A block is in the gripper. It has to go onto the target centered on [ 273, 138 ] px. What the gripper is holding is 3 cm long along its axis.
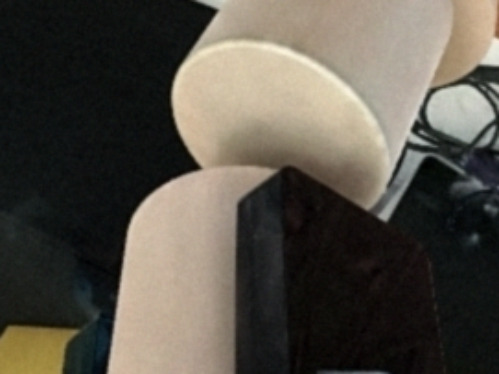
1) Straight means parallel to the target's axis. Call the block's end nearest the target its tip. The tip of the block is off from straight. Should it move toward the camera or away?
toward
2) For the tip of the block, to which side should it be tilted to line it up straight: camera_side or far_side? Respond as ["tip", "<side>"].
["tip", "camera_side"]
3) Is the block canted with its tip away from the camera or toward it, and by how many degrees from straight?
Tip away from the camera, 8°
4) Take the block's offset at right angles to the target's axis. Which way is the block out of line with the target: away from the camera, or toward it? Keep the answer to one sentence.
It is out of line away from the camera.
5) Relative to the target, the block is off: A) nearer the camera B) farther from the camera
B
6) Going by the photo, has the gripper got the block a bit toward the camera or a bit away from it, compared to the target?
A bit away from the camera, 11 mm.
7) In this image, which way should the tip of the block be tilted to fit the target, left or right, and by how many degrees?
Right, 20 degrees
